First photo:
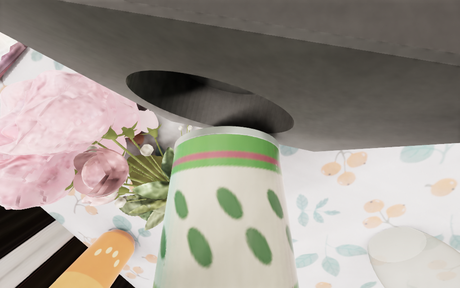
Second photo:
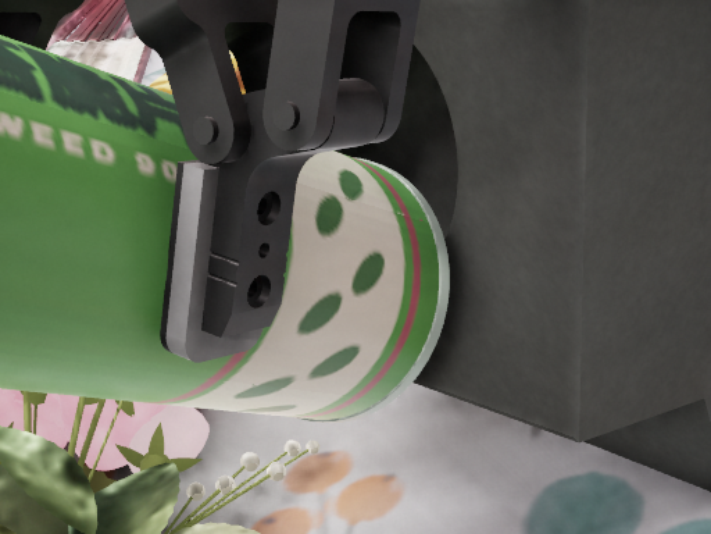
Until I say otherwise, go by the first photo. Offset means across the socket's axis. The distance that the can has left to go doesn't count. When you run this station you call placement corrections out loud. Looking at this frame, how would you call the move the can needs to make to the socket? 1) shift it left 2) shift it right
1
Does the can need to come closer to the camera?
Yes.
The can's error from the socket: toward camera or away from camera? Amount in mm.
Away from camera, 30 mm.
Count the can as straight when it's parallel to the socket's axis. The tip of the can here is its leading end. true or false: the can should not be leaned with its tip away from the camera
true
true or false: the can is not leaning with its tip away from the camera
false
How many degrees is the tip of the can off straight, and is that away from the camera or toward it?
22°, away from the camera
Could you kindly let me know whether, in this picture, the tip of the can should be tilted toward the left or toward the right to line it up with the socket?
The tip should be tilted toward the right.
